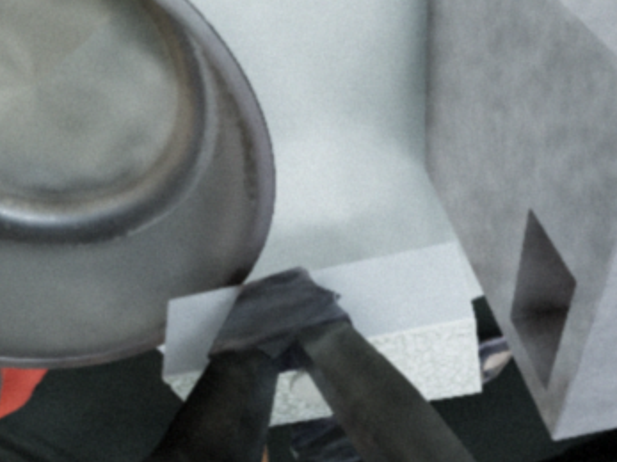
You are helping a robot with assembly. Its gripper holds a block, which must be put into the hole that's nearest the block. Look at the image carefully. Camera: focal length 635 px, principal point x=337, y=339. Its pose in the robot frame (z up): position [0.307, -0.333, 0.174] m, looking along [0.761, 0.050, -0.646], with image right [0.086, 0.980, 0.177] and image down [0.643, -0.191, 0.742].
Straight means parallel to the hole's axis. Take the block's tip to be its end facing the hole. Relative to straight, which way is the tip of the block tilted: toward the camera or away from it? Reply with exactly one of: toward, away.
toward
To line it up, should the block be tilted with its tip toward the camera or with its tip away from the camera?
Tilt it 11° with its tip away from the camera.
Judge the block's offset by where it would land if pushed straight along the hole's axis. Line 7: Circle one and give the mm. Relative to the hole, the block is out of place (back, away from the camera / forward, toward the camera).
Back, away from the camera, 15.5 mm
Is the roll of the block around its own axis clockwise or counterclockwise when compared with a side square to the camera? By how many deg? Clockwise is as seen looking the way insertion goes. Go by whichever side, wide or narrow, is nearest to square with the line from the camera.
34 degrees counterclockwise
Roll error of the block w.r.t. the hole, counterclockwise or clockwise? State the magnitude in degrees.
7 degrees clockwise
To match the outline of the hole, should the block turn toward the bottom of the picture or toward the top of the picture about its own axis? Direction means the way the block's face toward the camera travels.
up
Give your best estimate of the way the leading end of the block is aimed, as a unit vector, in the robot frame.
[-0.15, 0.98, 0.12]
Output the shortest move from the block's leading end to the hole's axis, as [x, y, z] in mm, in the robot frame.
[-12.4, 0.0, 9.4]
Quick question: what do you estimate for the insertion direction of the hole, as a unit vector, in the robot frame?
[0.00, 1.00, 0.00]
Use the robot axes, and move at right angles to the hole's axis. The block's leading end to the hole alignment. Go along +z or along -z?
+z
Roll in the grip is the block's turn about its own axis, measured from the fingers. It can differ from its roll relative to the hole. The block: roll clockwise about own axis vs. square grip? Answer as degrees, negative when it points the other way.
7
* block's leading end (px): x=469, y=319
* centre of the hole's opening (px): x=538, y=302
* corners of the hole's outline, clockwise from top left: x=529, y=206, x=576, y=282, x=546, y=392, x=509, y=318
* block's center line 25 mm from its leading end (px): x=368, y=339
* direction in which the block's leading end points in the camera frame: [0.97, -0.19, -0.14]
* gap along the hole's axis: 11.6 mm
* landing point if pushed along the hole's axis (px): x=515, y=310
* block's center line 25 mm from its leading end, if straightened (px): x=368, y=339
